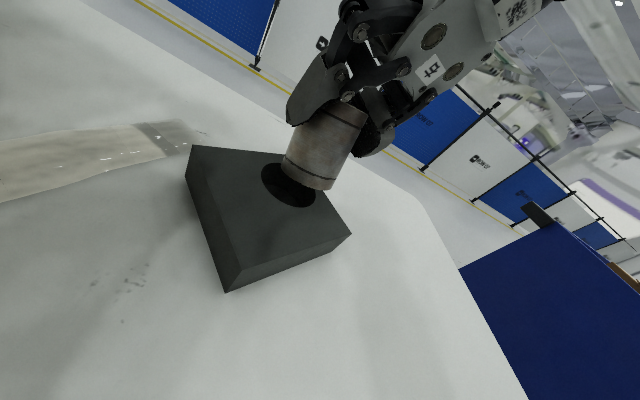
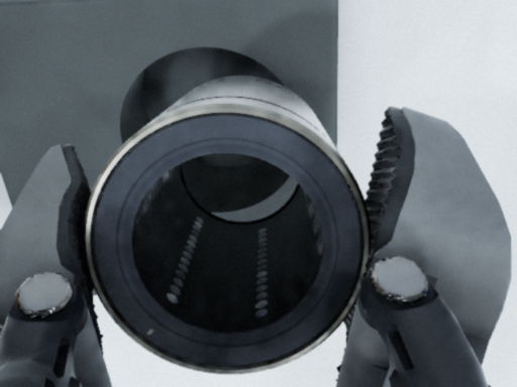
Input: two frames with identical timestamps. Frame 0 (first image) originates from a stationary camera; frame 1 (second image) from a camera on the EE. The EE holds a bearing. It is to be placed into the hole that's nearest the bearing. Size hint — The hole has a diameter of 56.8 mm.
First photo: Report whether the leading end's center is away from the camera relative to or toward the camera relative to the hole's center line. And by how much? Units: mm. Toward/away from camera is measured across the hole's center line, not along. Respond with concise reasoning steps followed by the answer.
The first photo: leading end at [306, 176], hole at [290, 183]
The second photo: leading end at [241, 164], hole at [210, 136]
Let g be the gap along the axis, d the offset away from the first photo's camera, and s the offset to the right in the first photo
s ≈ 8.8 mm
In the first photo it looks 14.6 mm out along the axis: 0.82 g + 0.58 d - 0.02 s = 14.6
In the second photo it looks 5.4 mm out along the axis: 0.46 g - 0.75 d + 0.47 s = 5.4
Solving: g = 13.4 mm, d = 6.5 mm
Answer: away, 6.5 mm
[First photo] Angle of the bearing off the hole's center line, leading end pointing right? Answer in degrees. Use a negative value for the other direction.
+11
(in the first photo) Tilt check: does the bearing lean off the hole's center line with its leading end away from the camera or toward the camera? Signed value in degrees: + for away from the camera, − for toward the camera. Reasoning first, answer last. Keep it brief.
If it were straight, the bearing would be seen about 59° from end-on
It's seen about 72° from end-on
Its rear end leans 72 - 59 = 13° away from the camera, so its leading end points toward the camera
Answer: -13
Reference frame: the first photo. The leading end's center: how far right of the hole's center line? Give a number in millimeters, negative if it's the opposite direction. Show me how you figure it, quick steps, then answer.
Leading end at [306, 176], hole at [290, 183]
Gap along the axis ≈ 13.5 mm
Pushed straight in, it lands at [299, 185]
Its miss has a component of 9.3 px right
Scale that way ≈ 1.05 px/mm
Offset = 9.3 / 1.05 = 8.9 mm
Answer: +8.9
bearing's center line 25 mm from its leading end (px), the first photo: [317, 151]
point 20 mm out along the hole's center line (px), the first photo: [300, 168]
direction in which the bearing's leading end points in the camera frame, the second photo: [0.01, -0.26, 0.96]
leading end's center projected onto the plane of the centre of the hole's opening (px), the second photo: [245, 143]
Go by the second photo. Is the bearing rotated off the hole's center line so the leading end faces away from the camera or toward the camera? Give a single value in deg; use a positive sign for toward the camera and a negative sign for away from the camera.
-17
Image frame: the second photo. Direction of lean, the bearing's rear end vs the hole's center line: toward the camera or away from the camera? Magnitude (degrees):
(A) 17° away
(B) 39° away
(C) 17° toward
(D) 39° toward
C
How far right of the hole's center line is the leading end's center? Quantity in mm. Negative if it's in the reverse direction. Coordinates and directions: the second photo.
+11.0
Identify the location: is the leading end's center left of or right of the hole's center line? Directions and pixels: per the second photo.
right
